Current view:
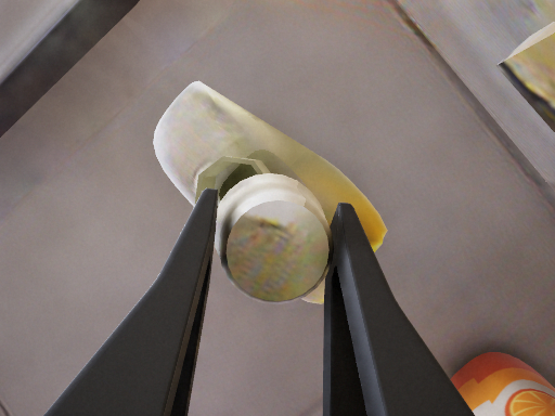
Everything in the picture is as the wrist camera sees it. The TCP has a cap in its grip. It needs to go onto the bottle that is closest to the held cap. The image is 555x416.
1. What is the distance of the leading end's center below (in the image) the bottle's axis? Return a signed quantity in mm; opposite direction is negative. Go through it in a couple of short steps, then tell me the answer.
Leading end at [269, 228], bottle at [233, 195]
Gap along the axis ≈ 18.9 mm
Pushed straight on, it lands at [275, 221]
Its miss has a component of 25.5 px down in the image
Scale that way ≈ 3.29 px/mm
Offset = 25.5 / 3.29 = 7.8 mm
Answer: 7.8
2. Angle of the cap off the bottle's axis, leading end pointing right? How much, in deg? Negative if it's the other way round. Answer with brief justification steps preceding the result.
Leading end at [269, 228]
20 mm back along its center line: [275, 245]
If it were straight, that would be at [260, 239]
The difference has a component of 14.6 px right
At about 4.27 px/mm, that's 14.6 / 4.27 = 3.4 mm
Its back end leans asin(3.4 / 20) = 10° that way, so its leading end points left
Answer: -10
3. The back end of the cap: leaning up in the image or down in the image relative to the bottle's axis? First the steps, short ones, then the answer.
Leading end at [269, 228]
20 mm back along its center line: [275, 245]
If it were straight, that would be at [260, 239]
The difference has a component of 5.8 px down in the image
At about 4.25 px/mm, that's 5.8 / 4.25 = 1.4 mm
Its back end leans asin(1.4 / 20) = 4° that way, so its leading end points up in the image
Answer: Down
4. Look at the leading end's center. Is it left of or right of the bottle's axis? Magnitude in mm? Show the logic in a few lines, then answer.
Leading end at [269, 228], bottle at [233, 195]
Gap along the axis ≈ 18.9 mm
Pushed straight on, it lands at [275, 221]
Its miss has a component of 42.1 px right
Scale that way ≈ 3.28 px/mm
Offset = 42.1 / 3.28 = 12.8 mm
Answer: Right, 12.8 mm
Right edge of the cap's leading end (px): [324, 227]
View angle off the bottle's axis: 10 deg
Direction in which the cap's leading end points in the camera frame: [-0.09, -0.15, 0.98]
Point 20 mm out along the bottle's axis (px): [221, 200]
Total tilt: 11 deg
